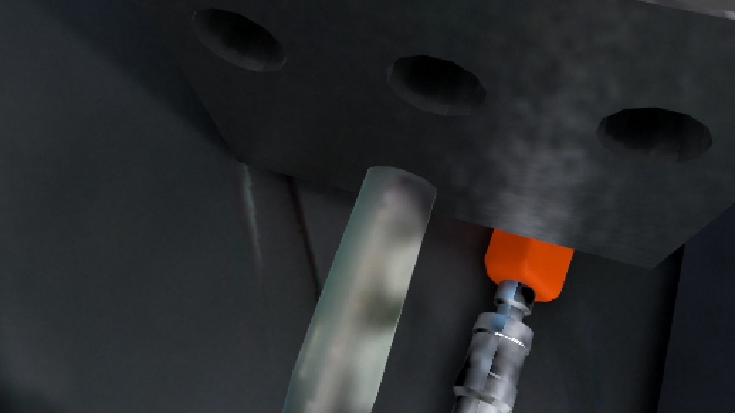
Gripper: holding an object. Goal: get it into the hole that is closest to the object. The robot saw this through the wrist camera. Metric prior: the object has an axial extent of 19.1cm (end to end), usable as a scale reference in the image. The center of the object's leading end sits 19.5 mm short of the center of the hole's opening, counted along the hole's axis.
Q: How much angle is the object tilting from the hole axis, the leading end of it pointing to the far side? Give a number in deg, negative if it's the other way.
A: -5

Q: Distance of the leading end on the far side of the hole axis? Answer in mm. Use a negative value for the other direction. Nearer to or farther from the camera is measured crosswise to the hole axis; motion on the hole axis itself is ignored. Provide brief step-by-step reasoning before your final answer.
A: Leading end at (402, 181), hole at (435, 87)
Gap along the axis ≈ 19.5 mm
Pushed straight in, it lands at (435, 75)
Its miss has a component of 11.2 px to the near side
Scale that way ≈ 3.25 px/mm
Offset = 11.2 / 3.25 = 3.4 mm
Final answer: -3.4

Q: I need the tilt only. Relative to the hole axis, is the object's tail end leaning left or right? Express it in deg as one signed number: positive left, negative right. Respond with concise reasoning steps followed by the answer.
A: Leading end at (402, 181)
30 mm back along its center line: (333, 379)
If it were straight, that would be at (340, 381)
The difference has a component of 6.5 px left
At about 7.46 px/mm, that's 6.5 / 7.46 = 0.9 mm
Its tail end leans asin(0.9 / 30) = 2° that way, so its leading end points right
Final answer: 2

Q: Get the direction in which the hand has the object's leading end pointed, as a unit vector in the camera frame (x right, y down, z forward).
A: [0.31, -0.90, 0.31]

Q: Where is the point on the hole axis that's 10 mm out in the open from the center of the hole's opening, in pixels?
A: (419, 138)
